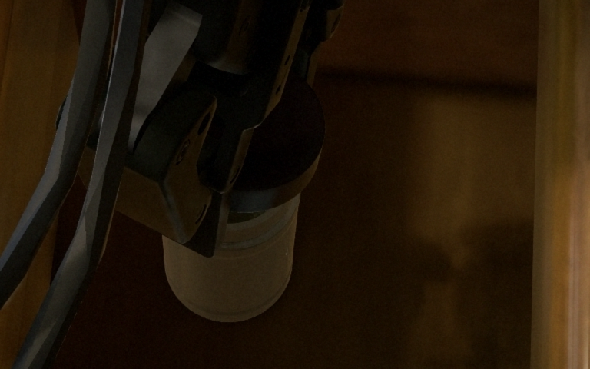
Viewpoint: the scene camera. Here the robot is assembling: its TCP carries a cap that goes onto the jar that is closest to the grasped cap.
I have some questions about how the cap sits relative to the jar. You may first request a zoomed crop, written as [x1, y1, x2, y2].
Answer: [100, 0, 380, 280]
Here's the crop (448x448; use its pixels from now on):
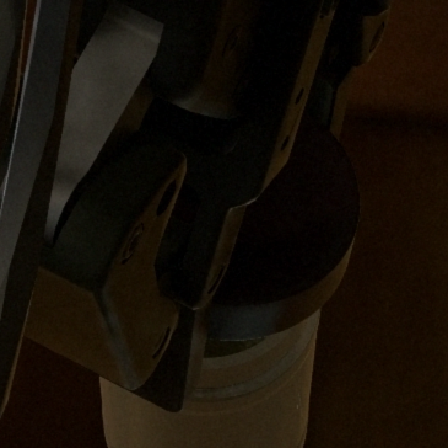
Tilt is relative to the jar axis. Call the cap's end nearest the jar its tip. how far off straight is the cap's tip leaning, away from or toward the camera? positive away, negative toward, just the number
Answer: -10.9°
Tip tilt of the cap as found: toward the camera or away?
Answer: As found, the tip is tilted 10.9° toward the camera.
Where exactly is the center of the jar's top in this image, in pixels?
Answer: (205, 265)
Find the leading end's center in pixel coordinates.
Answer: (222, 229)
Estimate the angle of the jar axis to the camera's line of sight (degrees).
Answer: 21.3
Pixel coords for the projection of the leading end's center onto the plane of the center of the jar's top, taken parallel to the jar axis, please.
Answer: (222, 266)
